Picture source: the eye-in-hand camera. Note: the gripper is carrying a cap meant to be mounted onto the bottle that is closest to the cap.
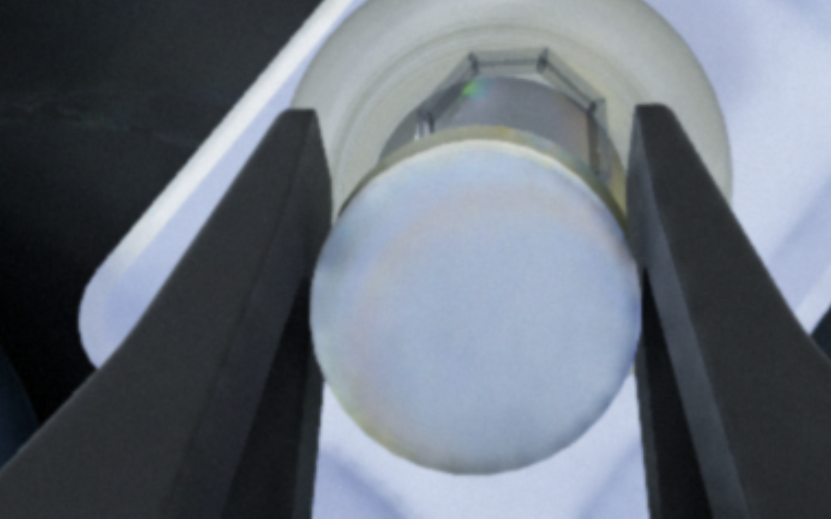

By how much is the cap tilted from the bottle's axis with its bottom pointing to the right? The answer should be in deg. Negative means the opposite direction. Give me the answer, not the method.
1

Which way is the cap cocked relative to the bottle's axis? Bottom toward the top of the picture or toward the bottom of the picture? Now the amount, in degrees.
Up, 6°

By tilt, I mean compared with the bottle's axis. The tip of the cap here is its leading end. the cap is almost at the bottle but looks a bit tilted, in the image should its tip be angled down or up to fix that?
its tip should be angled down.

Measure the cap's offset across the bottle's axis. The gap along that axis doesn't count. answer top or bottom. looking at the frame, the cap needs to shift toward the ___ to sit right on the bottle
top

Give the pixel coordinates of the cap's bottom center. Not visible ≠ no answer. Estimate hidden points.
(481, 282)

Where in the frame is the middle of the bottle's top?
(513, 142)

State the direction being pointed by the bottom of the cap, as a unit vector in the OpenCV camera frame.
[-0.02, 0.03, 1.00]

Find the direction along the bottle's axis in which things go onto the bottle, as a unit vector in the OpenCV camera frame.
[-0.04, 0.13, 0.99]

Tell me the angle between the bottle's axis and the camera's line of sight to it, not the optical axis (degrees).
5°

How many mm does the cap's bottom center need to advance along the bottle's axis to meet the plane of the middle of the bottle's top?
Unclear from nearly end-on: roughly 21 to 36 mm. A look from the side would help.

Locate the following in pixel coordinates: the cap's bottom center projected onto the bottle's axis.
(517, 124)

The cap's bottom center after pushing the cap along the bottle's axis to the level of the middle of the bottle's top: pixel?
(483, 275)
